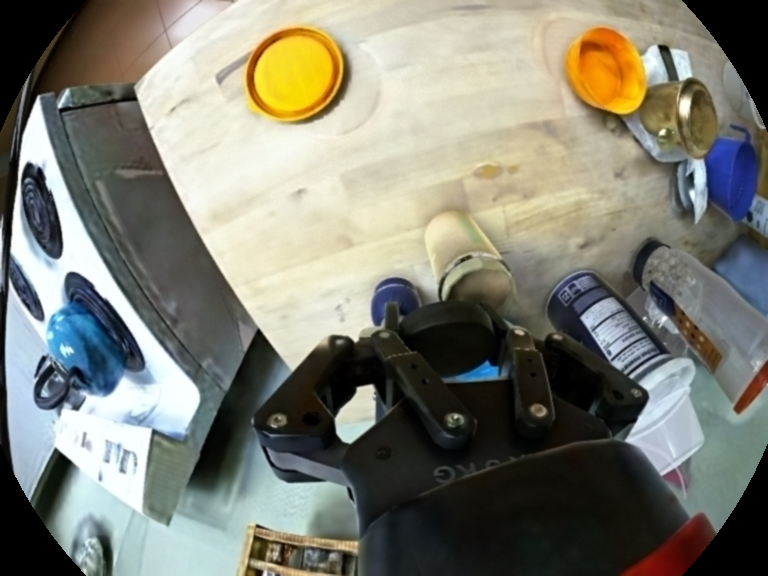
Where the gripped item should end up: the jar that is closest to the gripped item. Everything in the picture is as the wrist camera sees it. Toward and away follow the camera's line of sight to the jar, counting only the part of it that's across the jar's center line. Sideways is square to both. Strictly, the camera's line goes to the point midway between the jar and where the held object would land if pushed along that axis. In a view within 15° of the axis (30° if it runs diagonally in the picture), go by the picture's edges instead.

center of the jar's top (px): [481, 299]
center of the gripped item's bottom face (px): [444, 333]
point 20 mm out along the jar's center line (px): [490, 322]
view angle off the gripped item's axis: 53°
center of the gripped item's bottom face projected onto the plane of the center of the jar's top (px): [439, 309]
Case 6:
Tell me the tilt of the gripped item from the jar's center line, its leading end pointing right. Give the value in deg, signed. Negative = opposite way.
3
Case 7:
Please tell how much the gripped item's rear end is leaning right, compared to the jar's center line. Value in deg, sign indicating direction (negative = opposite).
-3
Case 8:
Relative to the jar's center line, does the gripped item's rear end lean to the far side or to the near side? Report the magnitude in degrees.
9° to the far side
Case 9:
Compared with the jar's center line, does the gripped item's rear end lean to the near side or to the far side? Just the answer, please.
far side
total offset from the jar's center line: 25 mm
